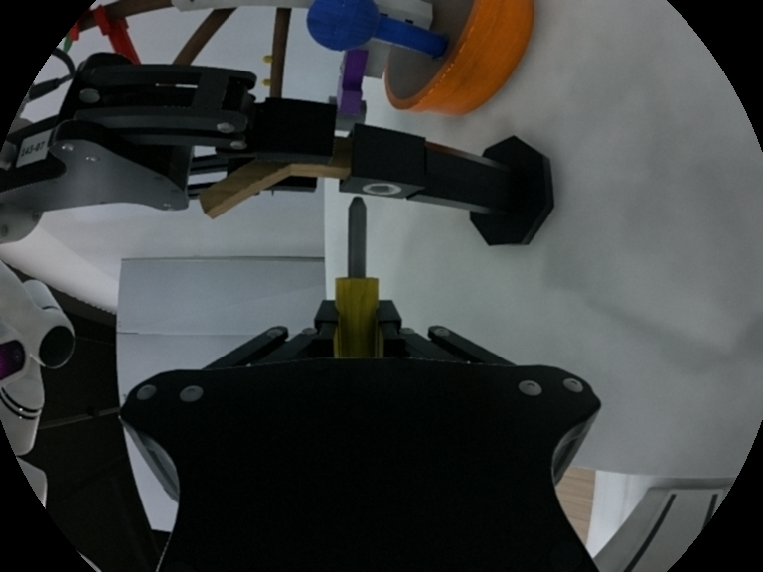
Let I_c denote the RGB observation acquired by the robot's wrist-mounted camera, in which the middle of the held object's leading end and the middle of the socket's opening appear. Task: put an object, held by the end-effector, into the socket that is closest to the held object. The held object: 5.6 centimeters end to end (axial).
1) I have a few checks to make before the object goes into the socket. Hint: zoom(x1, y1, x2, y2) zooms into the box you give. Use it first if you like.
zoom(290, 120, 430, 260)
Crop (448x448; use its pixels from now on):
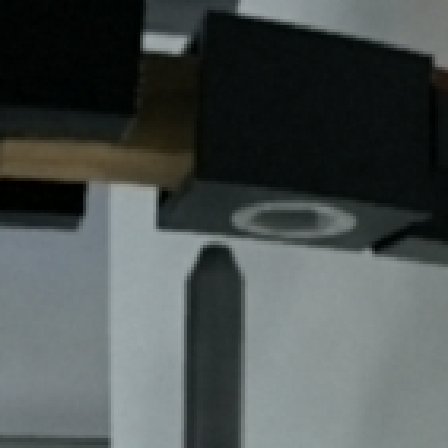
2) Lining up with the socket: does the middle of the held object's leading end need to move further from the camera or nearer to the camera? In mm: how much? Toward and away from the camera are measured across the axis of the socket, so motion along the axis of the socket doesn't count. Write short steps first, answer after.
Leading end at (215, 245), socket at (293, 220)
Gap along the axis ≈ 4.1 mm
Pushed straight in, it lands at (217, 209)
Its miss has a component of 9.3 px nearer to the camera
Scale that way ≈ 2.57 px/mm
Offset = 9.3 / 2.57 = 3.6 mm
Answer: Further, 3.6 mm
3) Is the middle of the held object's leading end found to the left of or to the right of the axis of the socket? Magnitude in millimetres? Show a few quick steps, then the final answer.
Leading end at (215, 245), socket at (293, 220)
Gap along the axis ≈ 4.1 mm
Pushed straight in, it lands at (217, 209)
Its miss has a component of 76.5 px to the left
Scale that way ≈ 9.01 px/mm
Offset = 76.5 / 9.01 = 8.5 mm
Answer: Left, 8.5 mm
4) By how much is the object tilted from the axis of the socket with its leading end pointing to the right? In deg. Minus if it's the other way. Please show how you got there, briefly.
Leading end at (215, 245)
20 mm back along its center line: (213, 428)
If it were straight, that would be at (209, 427)
The difference has a component of 3.4 px to the right
At about 9.37 px/mm, that's 3.4 / 9.37 = 0.4 mm
Its tail end leans asin(0.4 / 20) = 1° that way, so its leading end points to the left
Answer: -1
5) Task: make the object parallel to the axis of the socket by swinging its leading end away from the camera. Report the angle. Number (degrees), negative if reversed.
+1
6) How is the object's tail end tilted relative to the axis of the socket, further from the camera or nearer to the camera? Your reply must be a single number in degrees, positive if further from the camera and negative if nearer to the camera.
+1
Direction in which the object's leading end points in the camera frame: [0.01, -1.00, -0.08]
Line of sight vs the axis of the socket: 73°
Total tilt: 2°
